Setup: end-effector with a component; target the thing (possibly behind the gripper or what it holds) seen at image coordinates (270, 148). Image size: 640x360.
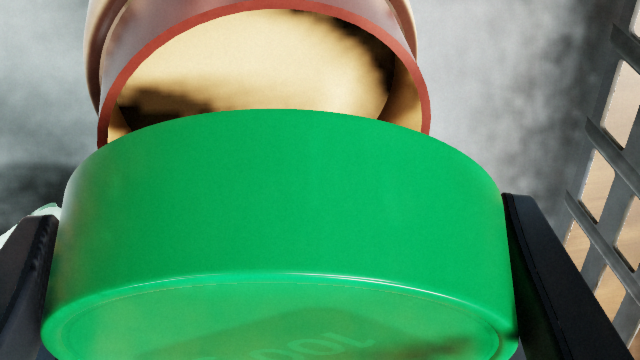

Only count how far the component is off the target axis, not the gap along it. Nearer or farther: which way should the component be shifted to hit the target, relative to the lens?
Nearer
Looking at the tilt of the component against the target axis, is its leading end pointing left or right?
Right
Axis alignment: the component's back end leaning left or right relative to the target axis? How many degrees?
Left, 11°
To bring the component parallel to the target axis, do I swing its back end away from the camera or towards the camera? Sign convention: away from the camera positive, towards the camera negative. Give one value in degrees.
-16
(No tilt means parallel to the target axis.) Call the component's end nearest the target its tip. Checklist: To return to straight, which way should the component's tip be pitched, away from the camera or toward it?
The tip should be pitched 16° away from the camera.
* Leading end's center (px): (286, 229)
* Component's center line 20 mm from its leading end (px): (282, 355)
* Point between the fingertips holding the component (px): (285, 231)
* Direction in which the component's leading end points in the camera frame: [0.00, -0.87, 0.49]
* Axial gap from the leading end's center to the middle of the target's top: 19.1 mm
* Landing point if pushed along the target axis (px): (271, 150)
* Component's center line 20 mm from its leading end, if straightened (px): (306, 337)
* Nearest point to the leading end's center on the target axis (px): (285, 227)
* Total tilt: 19°
